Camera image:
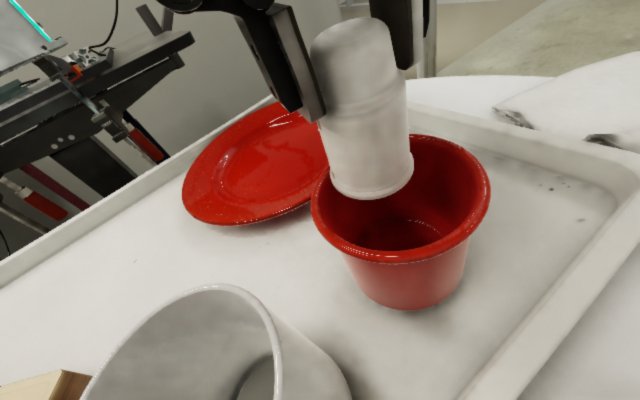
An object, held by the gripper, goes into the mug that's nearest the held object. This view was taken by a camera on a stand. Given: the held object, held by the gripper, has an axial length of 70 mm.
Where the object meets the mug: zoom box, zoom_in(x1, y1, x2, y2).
zoom_in(180, 10, 530, 360)
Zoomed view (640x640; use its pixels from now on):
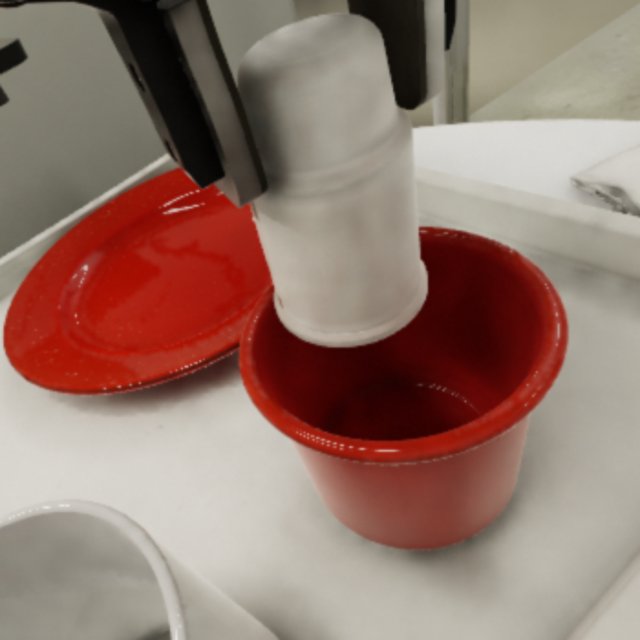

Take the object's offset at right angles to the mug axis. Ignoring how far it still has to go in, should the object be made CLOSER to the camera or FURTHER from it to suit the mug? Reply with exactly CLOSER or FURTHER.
CLOSER

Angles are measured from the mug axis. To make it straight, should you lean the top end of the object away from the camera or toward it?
away

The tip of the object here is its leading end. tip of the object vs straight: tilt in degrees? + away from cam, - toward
+4°

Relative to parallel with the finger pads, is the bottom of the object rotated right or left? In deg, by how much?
0°
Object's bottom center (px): (348, 290)
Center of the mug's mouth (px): (384, 318)
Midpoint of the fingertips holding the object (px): (324, 146)
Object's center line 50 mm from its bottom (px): (320, 134)
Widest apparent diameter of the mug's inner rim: 297 px
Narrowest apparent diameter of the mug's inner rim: 203 px
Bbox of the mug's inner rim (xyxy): [251, 233, 547, 440]
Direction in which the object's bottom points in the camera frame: [0.27, 0.61, 0.74]
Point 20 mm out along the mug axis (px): (375, 265)
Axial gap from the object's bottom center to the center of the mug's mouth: 5.5 mm
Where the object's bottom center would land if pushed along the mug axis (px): (351, 303)
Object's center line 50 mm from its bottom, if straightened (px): (310, 129)
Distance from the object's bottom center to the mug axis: 12.9 mm
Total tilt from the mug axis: 5°
